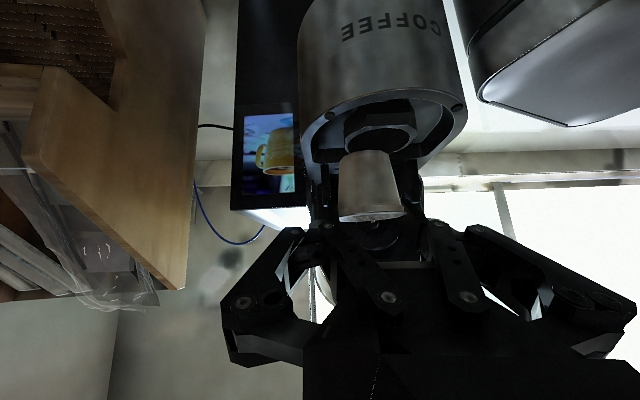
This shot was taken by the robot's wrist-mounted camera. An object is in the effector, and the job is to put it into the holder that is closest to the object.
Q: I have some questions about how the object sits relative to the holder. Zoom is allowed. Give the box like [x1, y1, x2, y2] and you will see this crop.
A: [270, 80, 440, 250]
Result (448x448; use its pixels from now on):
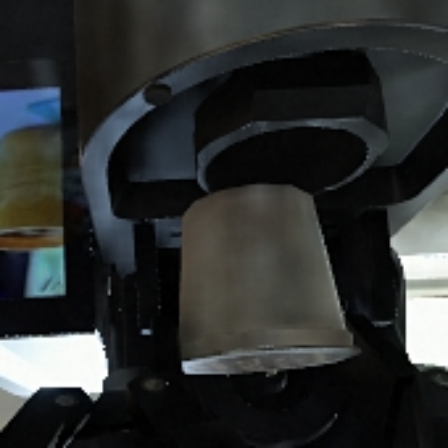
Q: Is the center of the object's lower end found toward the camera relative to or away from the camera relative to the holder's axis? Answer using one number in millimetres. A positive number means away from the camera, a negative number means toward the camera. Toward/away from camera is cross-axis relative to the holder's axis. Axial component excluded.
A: -3.4
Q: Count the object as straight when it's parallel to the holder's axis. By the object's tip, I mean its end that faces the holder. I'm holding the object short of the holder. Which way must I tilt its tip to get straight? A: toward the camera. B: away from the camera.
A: B
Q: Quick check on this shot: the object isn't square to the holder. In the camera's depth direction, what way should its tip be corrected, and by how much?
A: Away from the camera, 2°
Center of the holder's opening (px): [283, 166]
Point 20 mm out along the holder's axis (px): [292, 231]
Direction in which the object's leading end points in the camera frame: [-0.06, -0.98, 0.20]
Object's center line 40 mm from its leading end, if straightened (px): [261, 346]
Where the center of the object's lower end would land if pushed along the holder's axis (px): [242, 168]
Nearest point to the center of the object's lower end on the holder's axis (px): [289, 207]
